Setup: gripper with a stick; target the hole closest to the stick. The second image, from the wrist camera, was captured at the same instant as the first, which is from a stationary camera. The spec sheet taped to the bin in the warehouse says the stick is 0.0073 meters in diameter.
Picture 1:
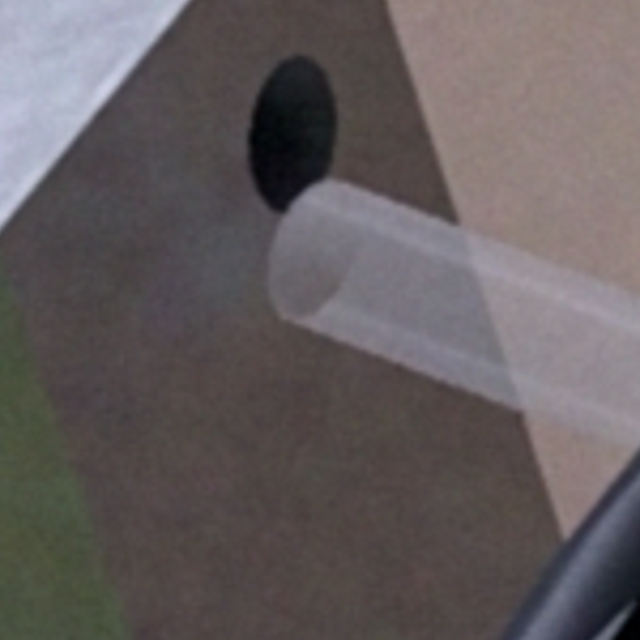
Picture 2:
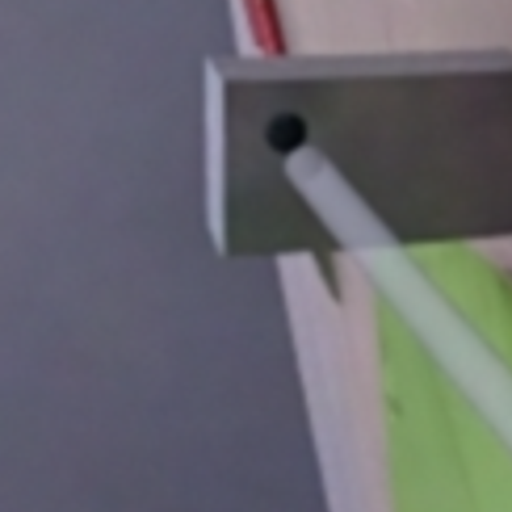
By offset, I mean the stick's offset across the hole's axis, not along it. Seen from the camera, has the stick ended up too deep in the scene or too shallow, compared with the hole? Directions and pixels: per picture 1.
Too shallow

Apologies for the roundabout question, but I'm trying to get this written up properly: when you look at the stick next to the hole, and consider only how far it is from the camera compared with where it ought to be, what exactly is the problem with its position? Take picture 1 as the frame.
It's too close to the camera

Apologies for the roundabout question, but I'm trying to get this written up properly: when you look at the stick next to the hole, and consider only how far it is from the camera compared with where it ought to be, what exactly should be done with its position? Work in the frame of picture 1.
Move it farther from the camera

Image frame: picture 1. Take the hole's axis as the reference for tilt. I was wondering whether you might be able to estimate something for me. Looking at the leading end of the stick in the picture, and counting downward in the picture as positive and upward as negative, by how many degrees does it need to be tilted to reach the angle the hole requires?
+11°

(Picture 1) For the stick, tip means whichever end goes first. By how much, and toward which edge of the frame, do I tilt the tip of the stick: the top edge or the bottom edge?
11° toward the bottom edge

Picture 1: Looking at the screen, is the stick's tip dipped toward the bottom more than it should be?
No

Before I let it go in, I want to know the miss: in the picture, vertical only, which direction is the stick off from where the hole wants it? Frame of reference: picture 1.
Down

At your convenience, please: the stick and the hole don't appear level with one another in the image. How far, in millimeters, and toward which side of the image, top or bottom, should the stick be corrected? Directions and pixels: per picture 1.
Toward the top, 6 mm

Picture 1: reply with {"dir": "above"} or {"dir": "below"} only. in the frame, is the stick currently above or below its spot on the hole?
{"dir": "below"}
